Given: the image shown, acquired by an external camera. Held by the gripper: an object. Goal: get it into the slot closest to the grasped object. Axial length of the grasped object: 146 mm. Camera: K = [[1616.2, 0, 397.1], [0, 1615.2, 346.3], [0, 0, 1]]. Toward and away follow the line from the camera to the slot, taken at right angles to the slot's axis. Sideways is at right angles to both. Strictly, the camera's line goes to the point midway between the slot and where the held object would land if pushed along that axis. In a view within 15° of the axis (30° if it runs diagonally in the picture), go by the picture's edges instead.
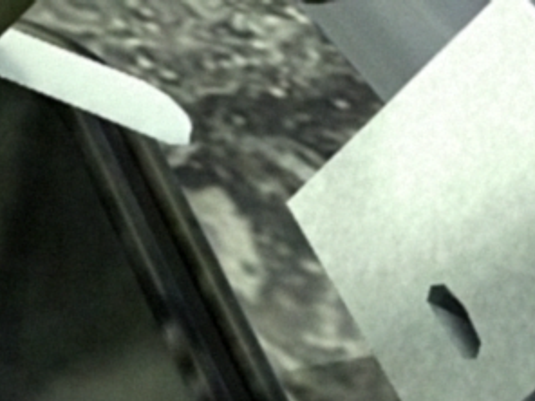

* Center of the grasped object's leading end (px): (185, 121)
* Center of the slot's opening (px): (455, 319)
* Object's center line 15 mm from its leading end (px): (89, 84)
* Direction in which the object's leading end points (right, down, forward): [0.67, 0.19, 0.72]
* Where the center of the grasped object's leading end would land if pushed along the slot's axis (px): (466, 278)
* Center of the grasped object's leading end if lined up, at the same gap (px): (169, 172)
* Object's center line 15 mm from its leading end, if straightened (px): (100, 74)
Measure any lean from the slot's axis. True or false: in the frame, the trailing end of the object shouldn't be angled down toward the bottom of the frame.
True
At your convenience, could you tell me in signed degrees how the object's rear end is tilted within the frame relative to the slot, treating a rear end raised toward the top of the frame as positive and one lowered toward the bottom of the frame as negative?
-7°
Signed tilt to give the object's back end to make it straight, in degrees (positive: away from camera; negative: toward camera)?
-4°
